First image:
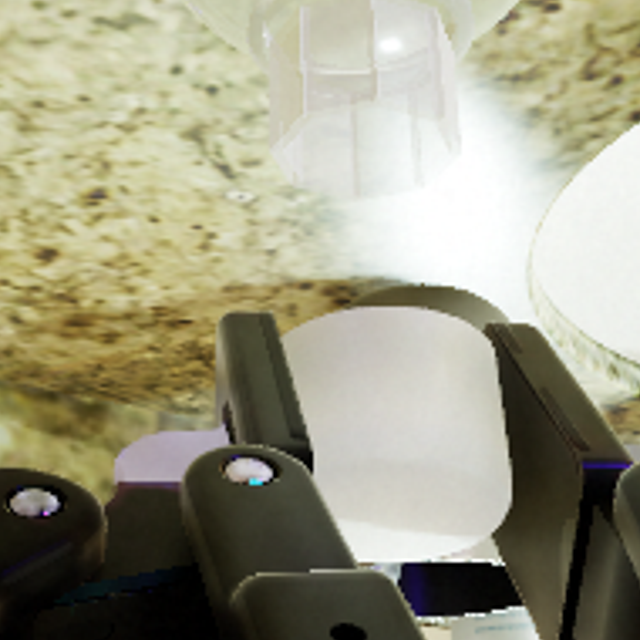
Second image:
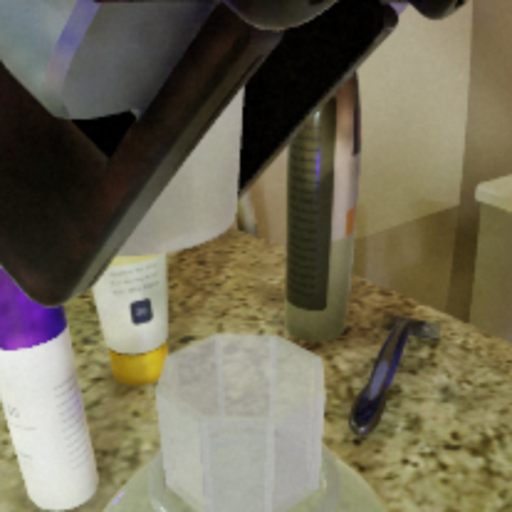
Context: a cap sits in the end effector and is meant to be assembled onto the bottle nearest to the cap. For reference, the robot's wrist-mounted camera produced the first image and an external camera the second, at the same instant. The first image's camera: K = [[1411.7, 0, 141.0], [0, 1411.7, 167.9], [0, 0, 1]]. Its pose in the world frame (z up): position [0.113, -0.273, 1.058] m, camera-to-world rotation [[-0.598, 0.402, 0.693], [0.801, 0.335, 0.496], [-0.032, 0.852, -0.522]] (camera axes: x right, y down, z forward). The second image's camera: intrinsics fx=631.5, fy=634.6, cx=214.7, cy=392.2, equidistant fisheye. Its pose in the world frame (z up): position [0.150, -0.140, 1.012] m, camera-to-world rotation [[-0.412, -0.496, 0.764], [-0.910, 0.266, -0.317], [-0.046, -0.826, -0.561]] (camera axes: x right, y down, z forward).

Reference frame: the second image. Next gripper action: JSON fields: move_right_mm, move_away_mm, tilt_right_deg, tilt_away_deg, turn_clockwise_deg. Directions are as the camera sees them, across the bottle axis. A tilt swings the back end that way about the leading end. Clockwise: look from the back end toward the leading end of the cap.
{"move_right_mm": 13.4, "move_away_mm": -6.1, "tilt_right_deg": -6, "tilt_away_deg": 4, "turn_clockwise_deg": 0}
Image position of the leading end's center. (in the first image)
[377, 368]
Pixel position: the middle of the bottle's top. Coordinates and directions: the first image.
[366, 153]
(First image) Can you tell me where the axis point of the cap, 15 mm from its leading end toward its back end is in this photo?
[387, 484]
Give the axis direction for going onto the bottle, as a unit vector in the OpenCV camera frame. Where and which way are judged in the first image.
[0.03, -0.85, 0.52]
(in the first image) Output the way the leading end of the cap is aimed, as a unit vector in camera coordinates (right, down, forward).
[0.03, -0.78, 0.62]
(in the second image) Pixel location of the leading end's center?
[121, 208]
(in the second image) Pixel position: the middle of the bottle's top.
[241, 373]
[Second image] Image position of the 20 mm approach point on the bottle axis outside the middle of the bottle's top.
[236, 225]
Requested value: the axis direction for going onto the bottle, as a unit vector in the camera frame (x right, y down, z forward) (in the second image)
[0.05, 0.83, 0.56]
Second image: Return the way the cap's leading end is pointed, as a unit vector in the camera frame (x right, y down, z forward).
[-0.06, 0.79, 0.61]
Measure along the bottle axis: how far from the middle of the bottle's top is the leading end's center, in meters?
0.0212 m
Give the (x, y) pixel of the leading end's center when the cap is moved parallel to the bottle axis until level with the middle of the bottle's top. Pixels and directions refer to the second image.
[138, 357]
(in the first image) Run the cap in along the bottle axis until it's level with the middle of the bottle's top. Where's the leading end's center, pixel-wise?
[368, 214]
